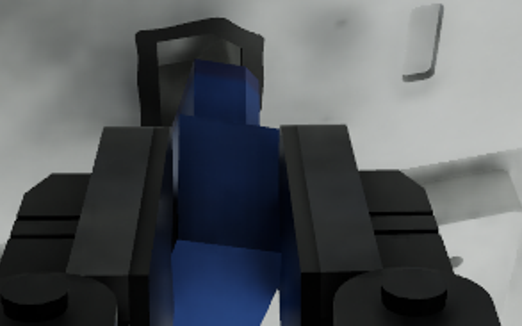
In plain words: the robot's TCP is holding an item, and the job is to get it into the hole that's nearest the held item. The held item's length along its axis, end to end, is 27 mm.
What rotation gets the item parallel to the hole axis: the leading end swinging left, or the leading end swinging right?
left
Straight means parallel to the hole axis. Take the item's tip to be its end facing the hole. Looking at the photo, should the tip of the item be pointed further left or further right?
It should be pointed further left.
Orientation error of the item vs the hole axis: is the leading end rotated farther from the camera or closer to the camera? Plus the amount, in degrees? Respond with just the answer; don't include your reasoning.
farther, 4°
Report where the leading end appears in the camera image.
(212, 110)
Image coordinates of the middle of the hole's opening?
(200, 86)
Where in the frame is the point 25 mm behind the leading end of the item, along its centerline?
(212, 291)
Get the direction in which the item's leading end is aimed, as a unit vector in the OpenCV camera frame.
[-0.04, -0.71, 0.70]
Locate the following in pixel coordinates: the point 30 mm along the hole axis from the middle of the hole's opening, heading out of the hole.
(256, 303)
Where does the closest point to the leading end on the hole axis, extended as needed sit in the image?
(206, 108)
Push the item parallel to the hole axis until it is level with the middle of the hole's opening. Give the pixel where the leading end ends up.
(206, 87)
